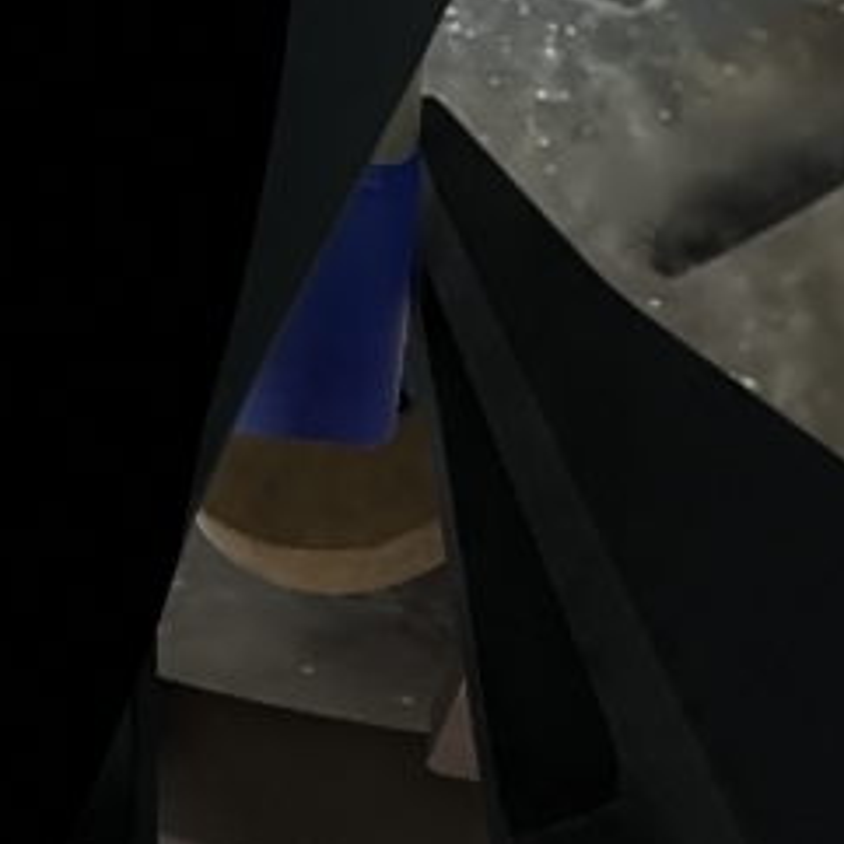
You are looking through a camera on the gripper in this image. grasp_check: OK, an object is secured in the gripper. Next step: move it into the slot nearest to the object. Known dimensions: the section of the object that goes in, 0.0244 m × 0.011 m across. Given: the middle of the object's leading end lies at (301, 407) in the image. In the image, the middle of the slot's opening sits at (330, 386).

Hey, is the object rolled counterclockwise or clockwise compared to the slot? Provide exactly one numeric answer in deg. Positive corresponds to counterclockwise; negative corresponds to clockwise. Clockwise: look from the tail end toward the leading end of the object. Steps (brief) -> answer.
Across its leading end, its midline runs from (212, 397) to (391, 415)
Matched to the slot, that would run from (211, 407) to (392, 405)
So it's rolled about 8° clockwise
Final answer: -8
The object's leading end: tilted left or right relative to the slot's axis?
Left
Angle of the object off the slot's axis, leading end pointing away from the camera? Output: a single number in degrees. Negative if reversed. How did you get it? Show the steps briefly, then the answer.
If it were straight, the object would be seen about 30° from end-on
It's seen about 22° from end-on
Its tail end leans 30 - 22 = 8° toward the camera, so its leading end points away from the camera
Final answer: +8
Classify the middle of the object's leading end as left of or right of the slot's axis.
Left
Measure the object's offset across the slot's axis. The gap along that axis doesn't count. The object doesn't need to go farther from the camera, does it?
Yes, it does.
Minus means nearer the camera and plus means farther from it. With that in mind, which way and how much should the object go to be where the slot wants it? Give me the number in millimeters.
+14.3 mm
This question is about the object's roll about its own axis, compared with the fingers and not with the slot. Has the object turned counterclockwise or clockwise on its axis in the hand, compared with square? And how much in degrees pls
10° clockwise
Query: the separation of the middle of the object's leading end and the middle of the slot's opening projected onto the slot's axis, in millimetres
20.2
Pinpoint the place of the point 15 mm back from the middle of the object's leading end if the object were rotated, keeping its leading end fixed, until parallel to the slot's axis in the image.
(285, 347)
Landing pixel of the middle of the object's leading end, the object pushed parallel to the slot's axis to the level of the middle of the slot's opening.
(319, 472)
